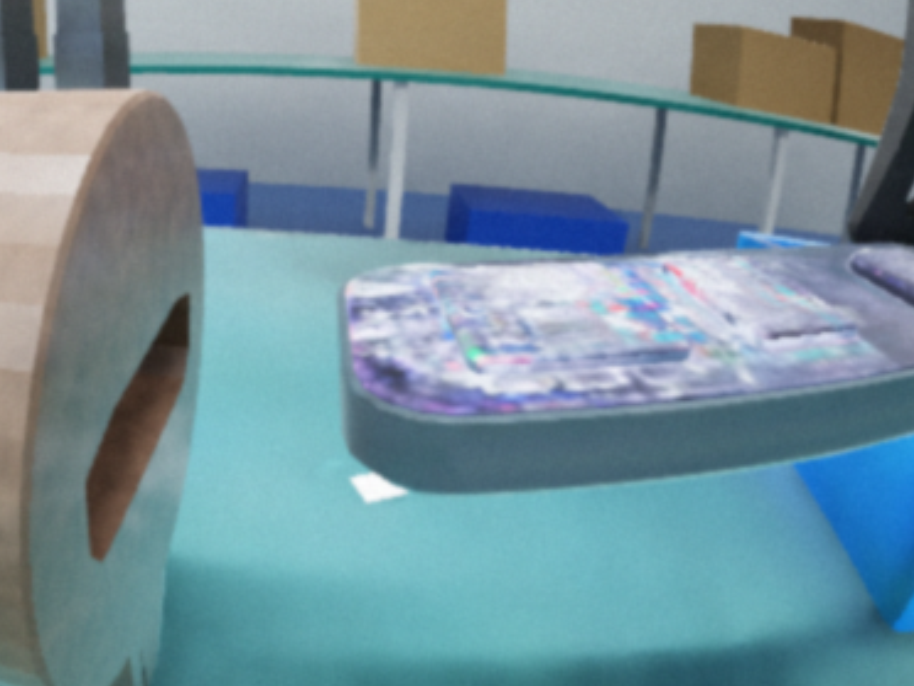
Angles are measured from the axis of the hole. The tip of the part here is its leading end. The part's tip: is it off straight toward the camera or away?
Away, by 2°.
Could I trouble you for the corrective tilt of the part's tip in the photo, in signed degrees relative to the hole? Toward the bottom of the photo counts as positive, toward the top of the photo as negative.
-6°
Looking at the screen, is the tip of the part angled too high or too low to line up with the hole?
Too low
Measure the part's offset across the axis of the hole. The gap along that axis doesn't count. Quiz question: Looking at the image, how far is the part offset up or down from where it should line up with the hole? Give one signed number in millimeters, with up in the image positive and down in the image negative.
+8 mm
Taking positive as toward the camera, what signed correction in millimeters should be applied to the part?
-7 mm
